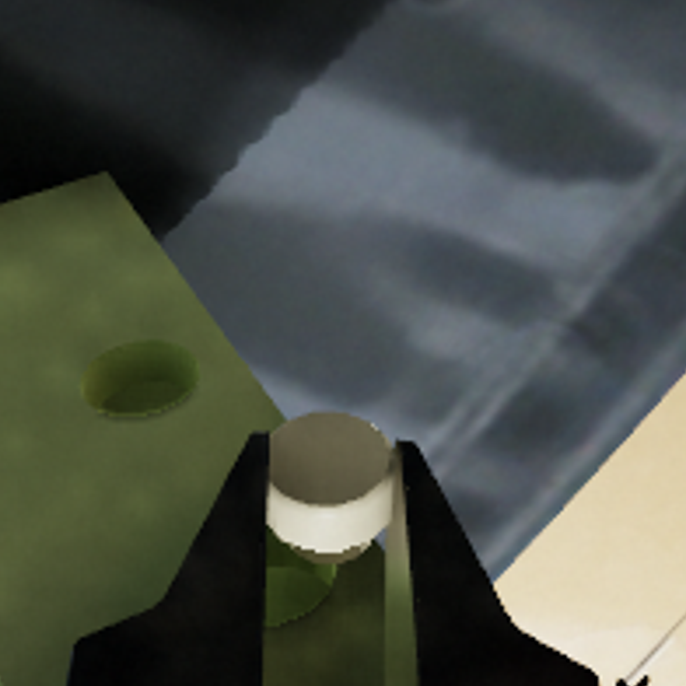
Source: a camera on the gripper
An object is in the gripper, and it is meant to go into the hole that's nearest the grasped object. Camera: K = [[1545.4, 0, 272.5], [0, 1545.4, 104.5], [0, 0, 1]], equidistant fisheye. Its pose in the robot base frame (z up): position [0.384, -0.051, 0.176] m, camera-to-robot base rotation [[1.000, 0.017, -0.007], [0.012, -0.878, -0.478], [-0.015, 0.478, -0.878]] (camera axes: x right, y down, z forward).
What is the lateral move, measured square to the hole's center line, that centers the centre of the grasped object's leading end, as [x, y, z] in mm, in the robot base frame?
[-6.6, -0.8, -0.5]
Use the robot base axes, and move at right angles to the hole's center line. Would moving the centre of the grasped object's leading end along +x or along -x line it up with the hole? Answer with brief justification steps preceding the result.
Move right ≈ -6.5 mm, along [0.99, 0.13, -0.11]
Move to the far side ≈ 1.2 mm, along [-0.11, -0.01, -0.99]
x: -6.5 × 0.99 + 1.2 × -0.11 = -6.6 mm
Answer: -x
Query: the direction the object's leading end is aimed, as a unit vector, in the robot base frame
[0.06, -0.99, -0.14]
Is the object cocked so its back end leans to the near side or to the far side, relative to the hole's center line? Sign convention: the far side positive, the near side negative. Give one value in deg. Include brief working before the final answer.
If it were straight, the object would be seen about 46° from end-on
It's seen about 37° from end-on
Its back end leans 46 - 37 = 9° to the near side, so its leading end points to the far side
Answer: -9
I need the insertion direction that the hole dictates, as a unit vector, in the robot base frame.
[0.13, -0.99, 0.00]
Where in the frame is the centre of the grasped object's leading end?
(329, 529)
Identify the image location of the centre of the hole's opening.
(263, 573)
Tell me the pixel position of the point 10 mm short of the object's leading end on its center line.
(326, 457)
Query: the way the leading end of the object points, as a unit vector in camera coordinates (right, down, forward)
[0.06, 0.80, 0.60]
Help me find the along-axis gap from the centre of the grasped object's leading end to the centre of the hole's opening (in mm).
5.6 mm
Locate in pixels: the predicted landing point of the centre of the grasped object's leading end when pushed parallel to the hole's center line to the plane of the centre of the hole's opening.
(335, 572)
